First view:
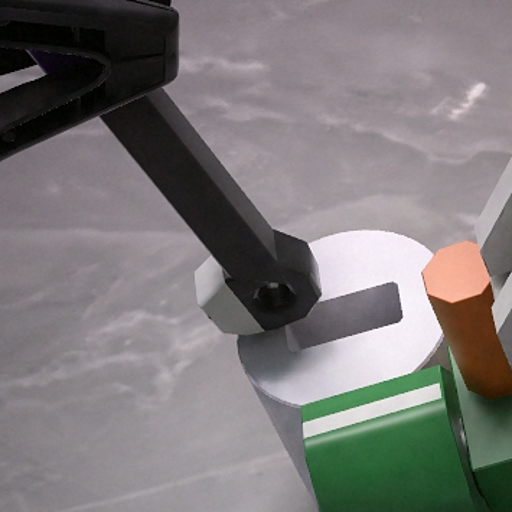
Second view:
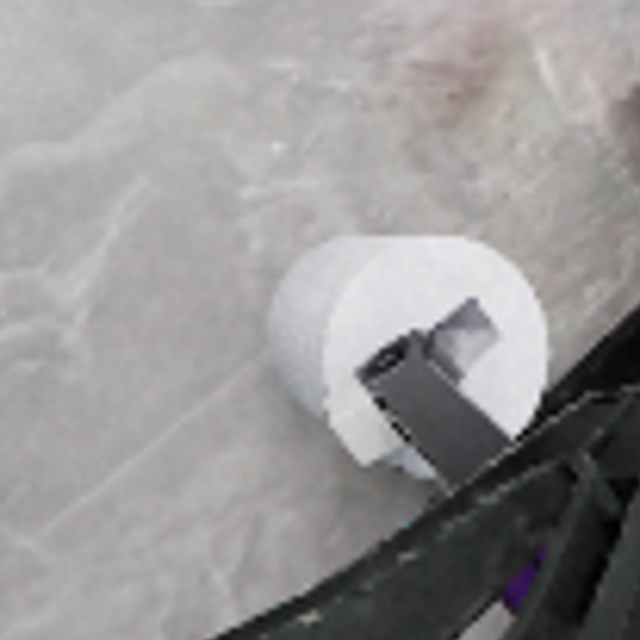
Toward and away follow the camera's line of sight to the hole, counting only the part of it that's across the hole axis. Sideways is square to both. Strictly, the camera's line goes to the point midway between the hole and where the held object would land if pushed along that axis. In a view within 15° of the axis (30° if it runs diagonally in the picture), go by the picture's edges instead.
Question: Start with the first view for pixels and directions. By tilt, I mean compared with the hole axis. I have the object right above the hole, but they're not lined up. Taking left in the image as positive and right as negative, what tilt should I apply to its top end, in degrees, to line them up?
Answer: -8.8°
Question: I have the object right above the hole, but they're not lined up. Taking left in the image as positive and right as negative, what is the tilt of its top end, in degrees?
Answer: 8.8°
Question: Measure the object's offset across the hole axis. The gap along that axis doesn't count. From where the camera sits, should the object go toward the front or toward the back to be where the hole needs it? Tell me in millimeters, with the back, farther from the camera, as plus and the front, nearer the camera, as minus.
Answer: -7.1 mm
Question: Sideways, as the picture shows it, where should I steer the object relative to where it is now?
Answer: Further right
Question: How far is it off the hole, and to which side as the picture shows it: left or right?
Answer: 10.1 mm to the left
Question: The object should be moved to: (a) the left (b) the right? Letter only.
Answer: b
